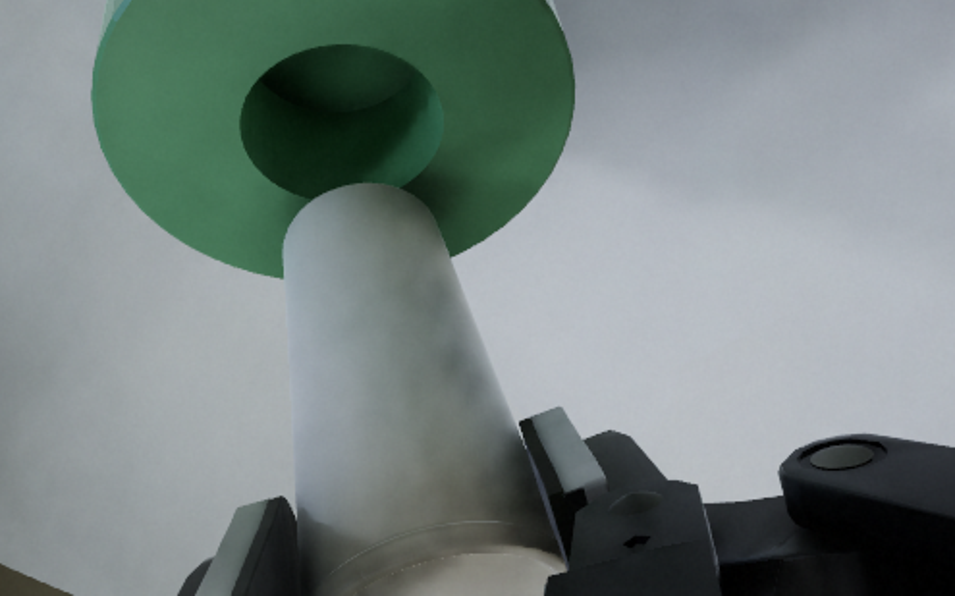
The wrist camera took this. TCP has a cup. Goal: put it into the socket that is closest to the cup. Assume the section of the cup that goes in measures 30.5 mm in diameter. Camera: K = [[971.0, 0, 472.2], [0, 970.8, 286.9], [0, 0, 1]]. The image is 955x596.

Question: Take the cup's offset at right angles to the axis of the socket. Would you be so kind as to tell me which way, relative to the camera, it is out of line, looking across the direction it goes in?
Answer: Away from the camera

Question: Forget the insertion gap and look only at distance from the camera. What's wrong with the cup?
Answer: Too far from the camera.

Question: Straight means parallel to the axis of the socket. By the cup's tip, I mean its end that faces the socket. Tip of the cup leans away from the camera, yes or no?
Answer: Yes

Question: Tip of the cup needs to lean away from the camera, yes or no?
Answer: No

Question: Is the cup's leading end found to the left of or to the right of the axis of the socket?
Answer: Right

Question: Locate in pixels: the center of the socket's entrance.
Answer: x=343, y=129

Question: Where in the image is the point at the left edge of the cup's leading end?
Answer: x=282, y=256

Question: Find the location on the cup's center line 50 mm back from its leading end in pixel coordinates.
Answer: x=408, y=458

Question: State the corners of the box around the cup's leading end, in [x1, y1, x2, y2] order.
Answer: [282, 181, 439, 305]

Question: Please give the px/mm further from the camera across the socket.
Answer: 4.6

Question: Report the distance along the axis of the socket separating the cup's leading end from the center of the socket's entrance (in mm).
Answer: 5.9 mm

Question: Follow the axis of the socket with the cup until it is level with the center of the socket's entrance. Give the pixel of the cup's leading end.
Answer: x=359, y=223
